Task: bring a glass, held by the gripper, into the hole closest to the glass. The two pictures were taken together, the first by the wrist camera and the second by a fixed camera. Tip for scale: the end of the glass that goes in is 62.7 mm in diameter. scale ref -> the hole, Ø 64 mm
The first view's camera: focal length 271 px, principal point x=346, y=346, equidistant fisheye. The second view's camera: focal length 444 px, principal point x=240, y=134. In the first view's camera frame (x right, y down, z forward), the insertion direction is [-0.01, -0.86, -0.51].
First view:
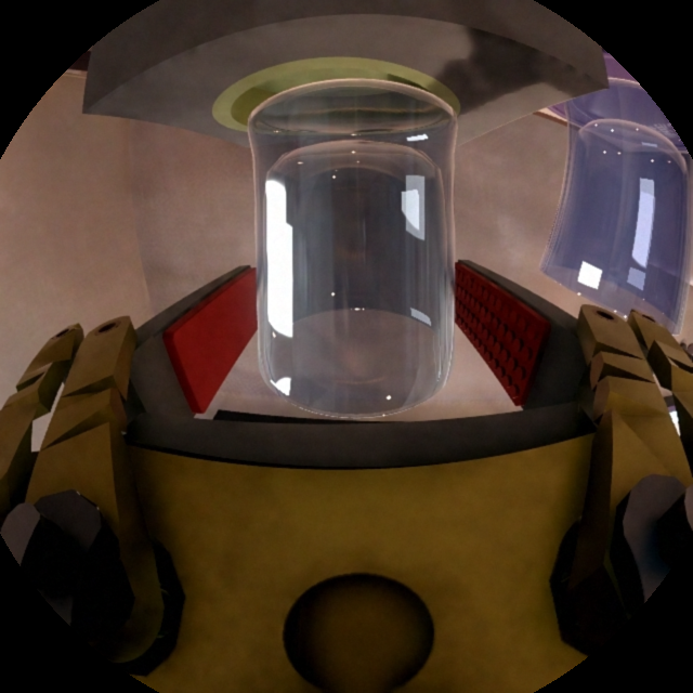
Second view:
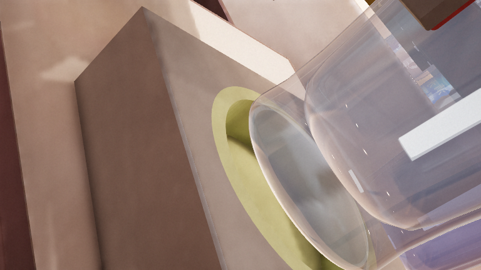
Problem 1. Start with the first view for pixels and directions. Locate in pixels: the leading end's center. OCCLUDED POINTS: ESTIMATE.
x=352, y=114
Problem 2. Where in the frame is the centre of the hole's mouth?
x=336, y=110
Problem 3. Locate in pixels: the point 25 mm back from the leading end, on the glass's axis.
x=354, y=187
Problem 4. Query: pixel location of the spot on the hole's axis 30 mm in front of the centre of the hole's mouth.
x=337, y=197
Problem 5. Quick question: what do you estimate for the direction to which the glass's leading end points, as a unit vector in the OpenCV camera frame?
[-0.02, -0.85, -0.52]
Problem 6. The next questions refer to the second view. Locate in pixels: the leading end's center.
x=313, y=182
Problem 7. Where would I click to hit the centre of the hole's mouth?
x=301, y=183
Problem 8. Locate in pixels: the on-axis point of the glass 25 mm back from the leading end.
x=381, y=138
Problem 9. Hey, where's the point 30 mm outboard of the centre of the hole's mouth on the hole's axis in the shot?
x=384, y=127
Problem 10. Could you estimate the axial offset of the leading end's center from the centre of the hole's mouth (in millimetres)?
1.7
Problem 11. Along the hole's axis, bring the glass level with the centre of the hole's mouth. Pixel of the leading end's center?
x=308, y=185
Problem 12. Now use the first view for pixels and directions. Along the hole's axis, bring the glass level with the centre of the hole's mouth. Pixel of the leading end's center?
x=352, y=109
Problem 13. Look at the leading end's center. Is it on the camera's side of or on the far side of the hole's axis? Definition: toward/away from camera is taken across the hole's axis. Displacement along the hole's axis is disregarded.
camera's side
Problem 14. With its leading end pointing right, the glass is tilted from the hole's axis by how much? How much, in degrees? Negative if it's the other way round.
-0.9
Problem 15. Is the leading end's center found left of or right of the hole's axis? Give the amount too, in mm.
5.0 mm right
